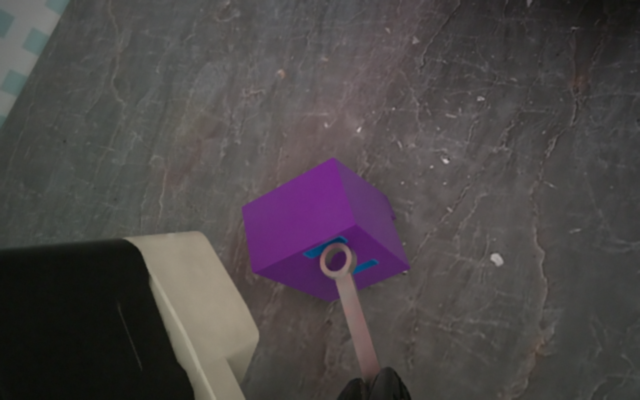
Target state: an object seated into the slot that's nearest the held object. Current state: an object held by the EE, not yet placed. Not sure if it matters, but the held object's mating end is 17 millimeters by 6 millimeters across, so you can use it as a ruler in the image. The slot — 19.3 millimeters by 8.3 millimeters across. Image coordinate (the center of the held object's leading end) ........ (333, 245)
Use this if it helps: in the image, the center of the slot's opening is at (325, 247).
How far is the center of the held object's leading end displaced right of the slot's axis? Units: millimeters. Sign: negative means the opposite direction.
3.9
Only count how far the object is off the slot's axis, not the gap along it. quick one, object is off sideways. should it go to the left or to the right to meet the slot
to the left
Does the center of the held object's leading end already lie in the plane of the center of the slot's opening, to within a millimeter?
yes
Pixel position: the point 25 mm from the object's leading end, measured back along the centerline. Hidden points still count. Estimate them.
(348, 294)
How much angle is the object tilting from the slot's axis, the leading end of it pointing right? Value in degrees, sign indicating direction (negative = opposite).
-1
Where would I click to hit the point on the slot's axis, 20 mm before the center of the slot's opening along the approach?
(336, 286)
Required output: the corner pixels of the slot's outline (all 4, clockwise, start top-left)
(304, 253), (339, 236), (346, 241), (312, 257)
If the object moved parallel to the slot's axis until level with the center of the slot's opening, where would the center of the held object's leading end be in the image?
(333, 243)
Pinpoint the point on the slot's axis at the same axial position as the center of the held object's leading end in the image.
(325, 248)
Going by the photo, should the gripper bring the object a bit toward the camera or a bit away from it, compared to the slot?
A bit away from the camera, 1.7 mm.
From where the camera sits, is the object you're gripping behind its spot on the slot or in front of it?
In front
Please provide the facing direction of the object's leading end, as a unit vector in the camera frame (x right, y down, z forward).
[-0.25, -0.81, 0.53]
